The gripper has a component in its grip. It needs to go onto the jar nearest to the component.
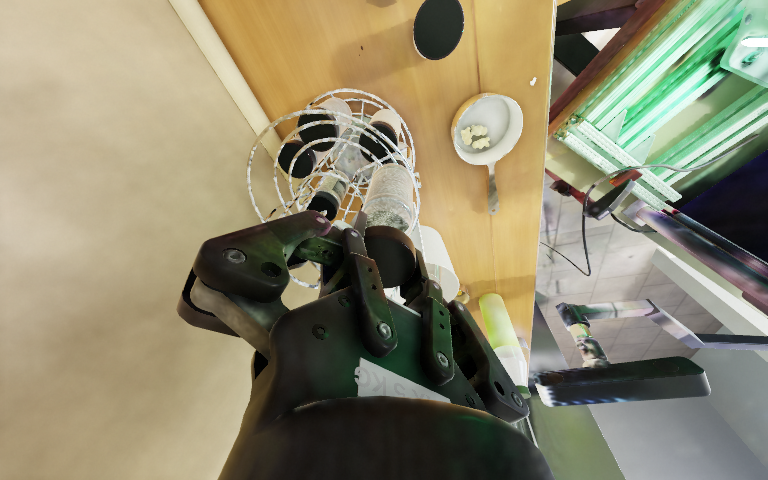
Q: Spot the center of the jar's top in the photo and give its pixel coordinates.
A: (386, 222)
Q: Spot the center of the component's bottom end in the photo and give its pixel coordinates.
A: (382, 252)
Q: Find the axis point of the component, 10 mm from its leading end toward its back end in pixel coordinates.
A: (381, 262)
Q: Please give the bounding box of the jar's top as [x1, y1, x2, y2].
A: [359, 198, 413, 242]
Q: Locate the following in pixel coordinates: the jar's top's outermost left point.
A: (359, 218)
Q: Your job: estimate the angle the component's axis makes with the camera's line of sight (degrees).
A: 38.4
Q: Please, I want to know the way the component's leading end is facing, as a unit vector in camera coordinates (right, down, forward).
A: [0.09, -0.57, 0.82]
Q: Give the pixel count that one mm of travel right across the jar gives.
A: 1.2
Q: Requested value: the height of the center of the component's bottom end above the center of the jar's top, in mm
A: 36
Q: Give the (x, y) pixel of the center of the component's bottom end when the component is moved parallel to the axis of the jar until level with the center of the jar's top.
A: (387, 222)
